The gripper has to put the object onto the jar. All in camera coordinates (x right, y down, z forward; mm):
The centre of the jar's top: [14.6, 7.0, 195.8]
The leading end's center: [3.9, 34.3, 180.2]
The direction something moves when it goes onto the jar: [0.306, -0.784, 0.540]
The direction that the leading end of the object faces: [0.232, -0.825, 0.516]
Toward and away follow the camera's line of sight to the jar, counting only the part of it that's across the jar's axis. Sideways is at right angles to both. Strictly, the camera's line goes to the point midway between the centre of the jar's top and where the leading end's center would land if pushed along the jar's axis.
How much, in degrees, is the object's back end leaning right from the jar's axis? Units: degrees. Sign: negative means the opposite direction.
5
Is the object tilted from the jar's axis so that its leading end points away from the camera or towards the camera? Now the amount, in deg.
2° towards
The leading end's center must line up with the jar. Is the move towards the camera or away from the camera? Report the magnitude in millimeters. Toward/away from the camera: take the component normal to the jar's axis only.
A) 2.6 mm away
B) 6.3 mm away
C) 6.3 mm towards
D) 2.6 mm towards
D
